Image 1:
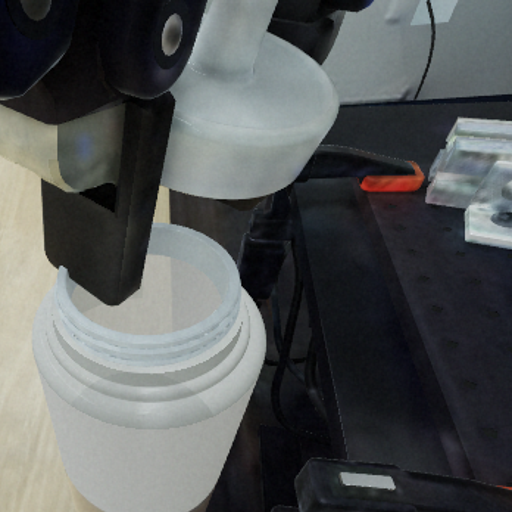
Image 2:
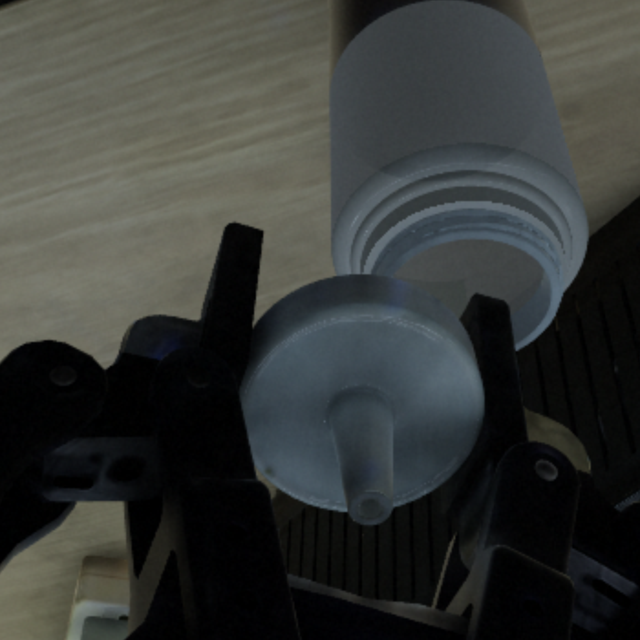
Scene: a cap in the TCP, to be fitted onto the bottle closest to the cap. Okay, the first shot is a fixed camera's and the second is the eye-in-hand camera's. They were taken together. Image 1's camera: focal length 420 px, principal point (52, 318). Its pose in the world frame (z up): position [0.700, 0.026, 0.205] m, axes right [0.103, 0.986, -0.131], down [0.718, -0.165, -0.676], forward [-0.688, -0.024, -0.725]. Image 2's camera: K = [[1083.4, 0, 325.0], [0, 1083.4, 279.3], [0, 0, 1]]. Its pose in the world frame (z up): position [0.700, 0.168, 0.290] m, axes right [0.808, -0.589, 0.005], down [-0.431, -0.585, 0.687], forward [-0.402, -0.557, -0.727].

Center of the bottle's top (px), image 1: (144, 273)
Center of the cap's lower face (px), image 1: (194, 125)
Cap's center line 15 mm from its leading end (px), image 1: (232, 33)
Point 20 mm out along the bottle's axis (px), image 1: (147, 176)
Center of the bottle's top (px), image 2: (466, 302)
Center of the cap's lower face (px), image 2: (357, 379)
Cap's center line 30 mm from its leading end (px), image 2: (369, 492)
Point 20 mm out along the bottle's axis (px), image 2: (478, 386)
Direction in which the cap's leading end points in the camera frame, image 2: [-0.03, -0.45, 0.89]
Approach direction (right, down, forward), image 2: [-0.01, -0.69, 0.73]
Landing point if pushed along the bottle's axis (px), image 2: (354, 299)
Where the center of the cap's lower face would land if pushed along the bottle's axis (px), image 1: (184, 215)

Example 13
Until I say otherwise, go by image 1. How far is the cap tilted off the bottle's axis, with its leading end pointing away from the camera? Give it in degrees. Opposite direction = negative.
7

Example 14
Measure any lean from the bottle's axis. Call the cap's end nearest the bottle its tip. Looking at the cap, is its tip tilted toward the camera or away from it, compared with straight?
away

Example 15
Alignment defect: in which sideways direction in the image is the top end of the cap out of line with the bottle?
Right

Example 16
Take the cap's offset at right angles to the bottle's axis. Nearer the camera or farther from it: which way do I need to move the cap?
Nearer the camera.

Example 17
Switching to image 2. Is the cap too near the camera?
Yes
